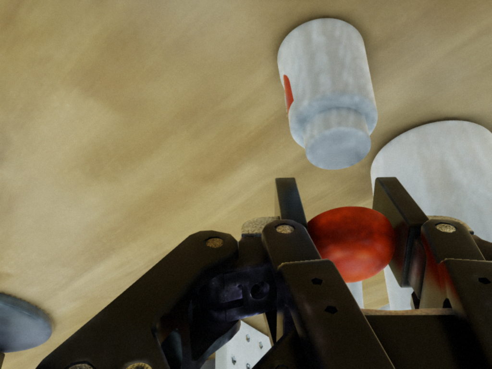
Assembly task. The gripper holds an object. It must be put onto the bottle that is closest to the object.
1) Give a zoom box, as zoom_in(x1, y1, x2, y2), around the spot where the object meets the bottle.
zoom_in(232, 70, 492, 330)
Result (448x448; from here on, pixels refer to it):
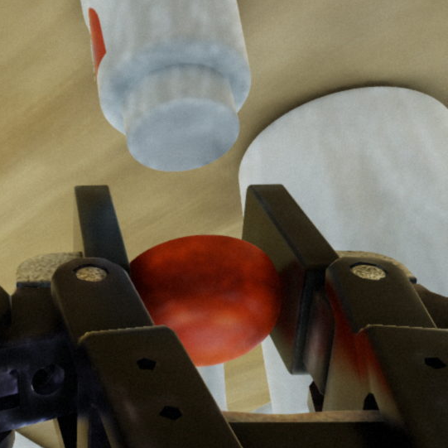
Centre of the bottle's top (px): (183, 138)
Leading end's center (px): (194, 286)
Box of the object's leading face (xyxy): [114, 232, 276, 333]
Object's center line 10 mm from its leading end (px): (203, 331)
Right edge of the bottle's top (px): (241, 127)
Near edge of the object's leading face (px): (184, 234)
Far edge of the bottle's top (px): (188, 172)
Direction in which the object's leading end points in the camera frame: [-0.01, -0.71, 0.71]
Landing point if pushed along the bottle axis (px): (174, 170)

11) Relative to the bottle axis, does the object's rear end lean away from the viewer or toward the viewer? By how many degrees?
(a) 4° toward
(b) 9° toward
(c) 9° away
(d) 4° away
b

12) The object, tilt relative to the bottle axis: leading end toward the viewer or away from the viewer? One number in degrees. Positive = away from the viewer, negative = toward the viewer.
9

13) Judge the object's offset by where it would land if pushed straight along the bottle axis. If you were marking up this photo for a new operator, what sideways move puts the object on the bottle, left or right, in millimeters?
Right, 2.9 mm

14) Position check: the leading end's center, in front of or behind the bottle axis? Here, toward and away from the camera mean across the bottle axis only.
Behind
